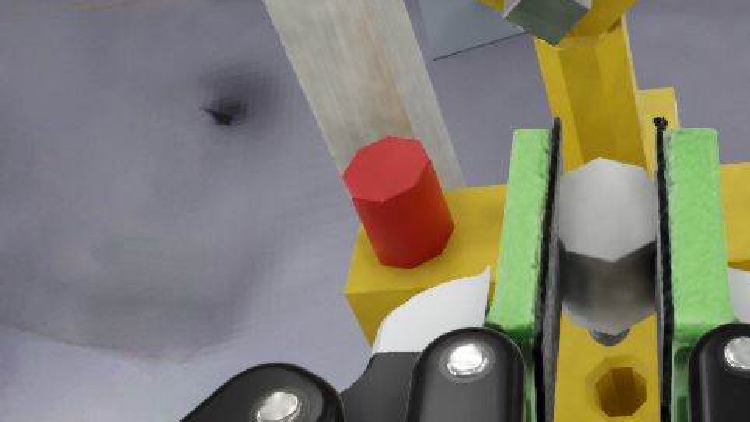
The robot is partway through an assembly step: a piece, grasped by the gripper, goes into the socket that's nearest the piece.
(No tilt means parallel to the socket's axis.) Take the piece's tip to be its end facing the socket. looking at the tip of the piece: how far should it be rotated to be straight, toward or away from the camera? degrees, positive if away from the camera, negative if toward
-8°
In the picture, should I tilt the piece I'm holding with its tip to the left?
No
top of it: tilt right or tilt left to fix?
left
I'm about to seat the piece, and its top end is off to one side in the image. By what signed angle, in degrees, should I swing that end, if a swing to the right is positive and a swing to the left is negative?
-6°
